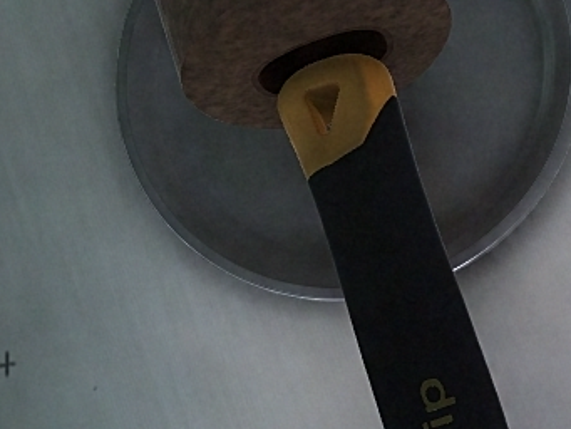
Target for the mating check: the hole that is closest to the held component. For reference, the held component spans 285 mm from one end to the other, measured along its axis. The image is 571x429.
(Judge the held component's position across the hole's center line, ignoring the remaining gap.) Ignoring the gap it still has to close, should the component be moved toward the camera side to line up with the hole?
Yes
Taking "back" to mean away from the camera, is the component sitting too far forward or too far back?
too far back
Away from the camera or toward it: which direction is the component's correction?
Toward the camera.
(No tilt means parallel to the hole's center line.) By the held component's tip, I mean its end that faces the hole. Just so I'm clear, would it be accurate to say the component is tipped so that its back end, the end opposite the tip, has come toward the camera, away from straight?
Yes
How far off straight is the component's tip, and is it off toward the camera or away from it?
6.6°, away from the camera
